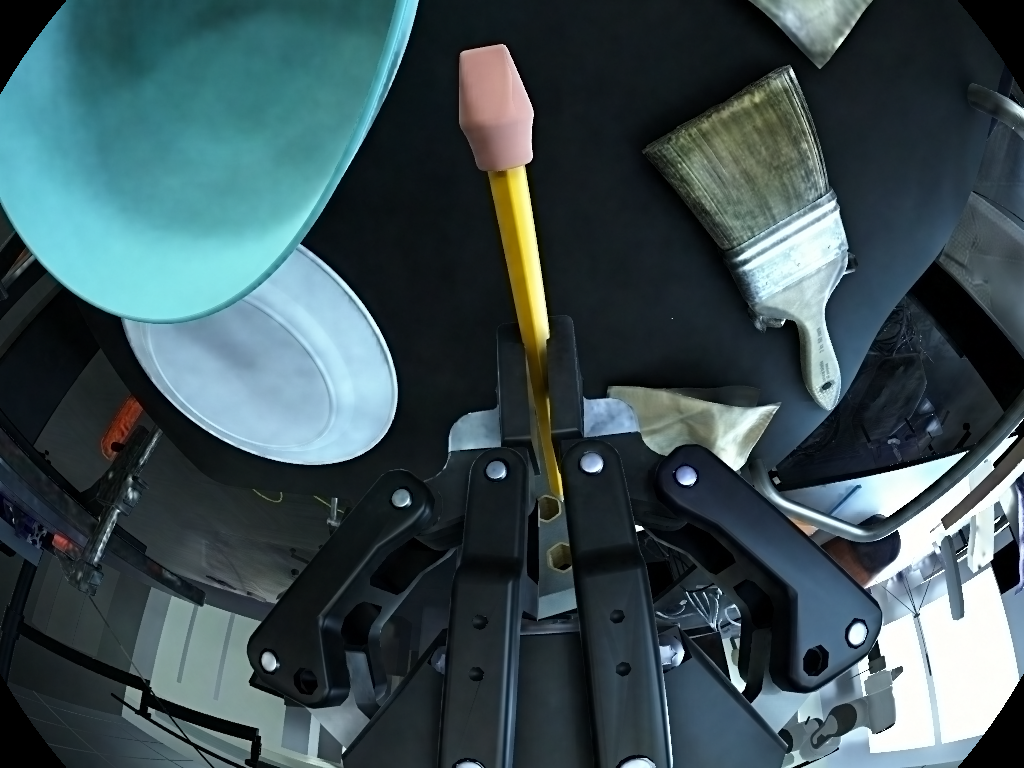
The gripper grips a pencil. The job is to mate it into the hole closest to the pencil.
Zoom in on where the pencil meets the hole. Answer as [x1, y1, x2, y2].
[500, 450, 600, 550]
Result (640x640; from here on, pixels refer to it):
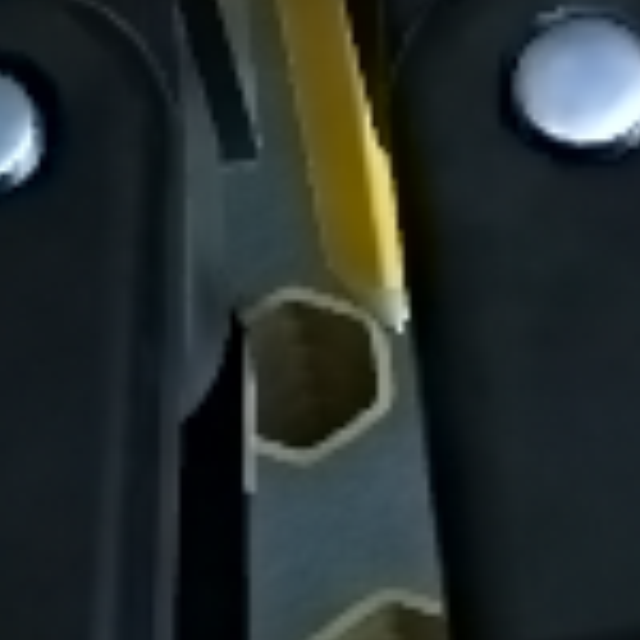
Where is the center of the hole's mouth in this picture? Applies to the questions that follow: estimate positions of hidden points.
(297, 373)
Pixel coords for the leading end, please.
(392, 330)
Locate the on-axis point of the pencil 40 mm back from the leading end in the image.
(349, 33)
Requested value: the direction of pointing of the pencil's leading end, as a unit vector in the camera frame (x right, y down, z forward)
[0.16, 0.66, 0.73]
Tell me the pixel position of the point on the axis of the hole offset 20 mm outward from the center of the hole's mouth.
(262, 241)
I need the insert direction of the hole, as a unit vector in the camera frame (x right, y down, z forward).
[0.18, 0.69, 0.70]
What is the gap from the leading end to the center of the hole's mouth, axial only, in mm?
8.9 mm
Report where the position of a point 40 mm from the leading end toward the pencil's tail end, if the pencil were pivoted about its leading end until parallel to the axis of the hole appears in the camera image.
(330, 9)
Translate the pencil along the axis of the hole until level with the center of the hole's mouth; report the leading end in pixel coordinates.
(402, 385)
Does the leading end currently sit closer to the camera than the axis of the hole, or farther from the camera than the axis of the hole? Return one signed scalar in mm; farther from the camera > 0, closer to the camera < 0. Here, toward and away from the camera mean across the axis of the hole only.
-2.9
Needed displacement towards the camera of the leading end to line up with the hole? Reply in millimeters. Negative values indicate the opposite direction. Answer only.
-2.9
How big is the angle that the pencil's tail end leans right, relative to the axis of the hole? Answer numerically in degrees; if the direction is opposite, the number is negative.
1
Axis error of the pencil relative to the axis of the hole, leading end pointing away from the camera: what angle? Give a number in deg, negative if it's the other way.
3
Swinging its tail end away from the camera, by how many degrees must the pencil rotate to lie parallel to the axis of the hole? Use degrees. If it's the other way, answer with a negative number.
3
